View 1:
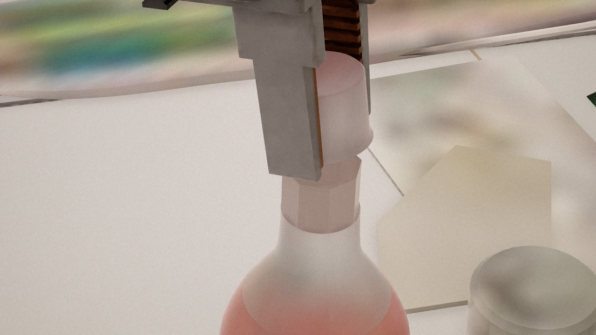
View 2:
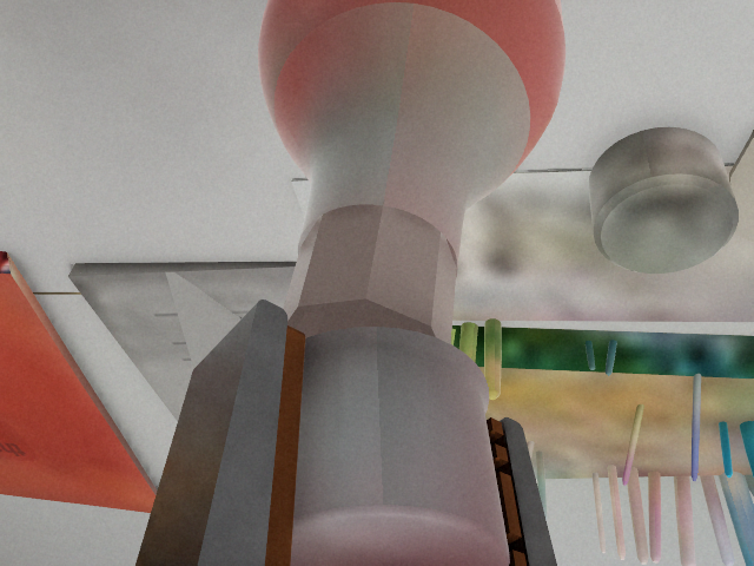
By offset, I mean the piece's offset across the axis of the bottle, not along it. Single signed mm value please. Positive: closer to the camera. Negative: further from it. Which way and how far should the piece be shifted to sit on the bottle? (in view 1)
2
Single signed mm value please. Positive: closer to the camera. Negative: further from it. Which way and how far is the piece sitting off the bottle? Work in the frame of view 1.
-2
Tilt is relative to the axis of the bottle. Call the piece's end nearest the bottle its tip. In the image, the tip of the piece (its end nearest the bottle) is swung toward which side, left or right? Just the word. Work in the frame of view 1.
right
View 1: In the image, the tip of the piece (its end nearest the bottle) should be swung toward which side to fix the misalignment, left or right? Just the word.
left
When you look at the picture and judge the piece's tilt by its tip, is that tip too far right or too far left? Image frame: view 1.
The tip is too far right.
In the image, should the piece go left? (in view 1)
No
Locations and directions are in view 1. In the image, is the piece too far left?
Yes
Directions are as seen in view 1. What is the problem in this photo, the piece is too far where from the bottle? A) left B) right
A
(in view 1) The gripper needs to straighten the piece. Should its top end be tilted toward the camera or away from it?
toward
